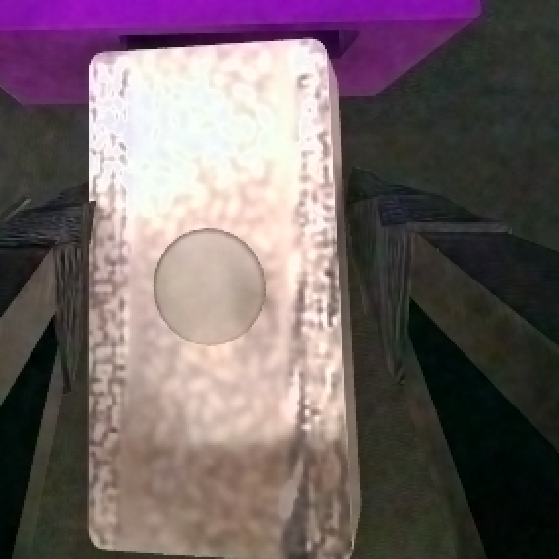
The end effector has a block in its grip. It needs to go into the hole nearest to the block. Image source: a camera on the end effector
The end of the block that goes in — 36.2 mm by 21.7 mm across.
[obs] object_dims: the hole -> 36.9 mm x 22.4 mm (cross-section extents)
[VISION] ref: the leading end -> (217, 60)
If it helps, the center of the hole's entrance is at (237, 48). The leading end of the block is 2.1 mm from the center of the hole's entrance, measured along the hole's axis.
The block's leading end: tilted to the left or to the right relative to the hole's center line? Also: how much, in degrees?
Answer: right, 1 degree
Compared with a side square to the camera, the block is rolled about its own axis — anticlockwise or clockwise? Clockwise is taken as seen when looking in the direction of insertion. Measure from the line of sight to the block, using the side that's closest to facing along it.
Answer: anticlockwise
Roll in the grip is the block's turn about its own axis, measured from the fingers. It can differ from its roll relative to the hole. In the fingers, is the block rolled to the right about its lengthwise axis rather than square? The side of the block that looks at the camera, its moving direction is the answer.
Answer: no
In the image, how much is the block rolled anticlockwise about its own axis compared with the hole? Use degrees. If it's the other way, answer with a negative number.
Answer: 13
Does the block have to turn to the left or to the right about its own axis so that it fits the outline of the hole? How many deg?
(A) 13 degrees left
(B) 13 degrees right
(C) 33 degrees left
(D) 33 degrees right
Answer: B
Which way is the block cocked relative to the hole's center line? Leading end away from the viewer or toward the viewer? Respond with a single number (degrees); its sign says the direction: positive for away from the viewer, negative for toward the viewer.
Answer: 1
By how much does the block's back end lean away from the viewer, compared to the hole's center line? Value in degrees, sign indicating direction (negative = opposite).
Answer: -1
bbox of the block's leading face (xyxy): [89, 37, 335, 79]
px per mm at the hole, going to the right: 6.2
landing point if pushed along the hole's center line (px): (216, 48)
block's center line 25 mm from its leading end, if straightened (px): (223, 218)
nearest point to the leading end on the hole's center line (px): (237, 60)
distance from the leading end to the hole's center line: 0.33 cm
